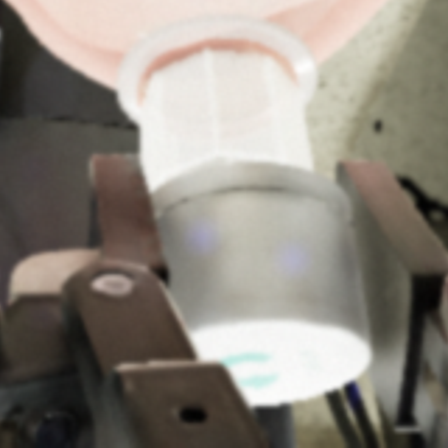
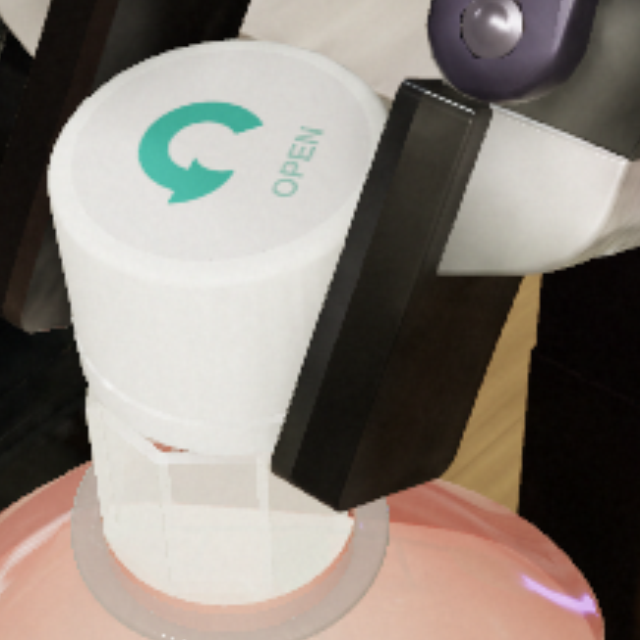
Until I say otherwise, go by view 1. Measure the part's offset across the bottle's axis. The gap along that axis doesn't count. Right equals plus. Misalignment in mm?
1.6 mm

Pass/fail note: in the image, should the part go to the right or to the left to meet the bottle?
To the left

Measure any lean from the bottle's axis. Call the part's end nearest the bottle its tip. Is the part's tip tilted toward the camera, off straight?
Yes.

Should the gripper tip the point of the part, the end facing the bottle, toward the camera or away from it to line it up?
Away from it

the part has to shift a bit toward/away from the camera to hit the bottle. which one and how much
away, 2.5 mm

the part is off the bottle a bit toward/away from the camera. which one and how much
toward, 2.5 mm
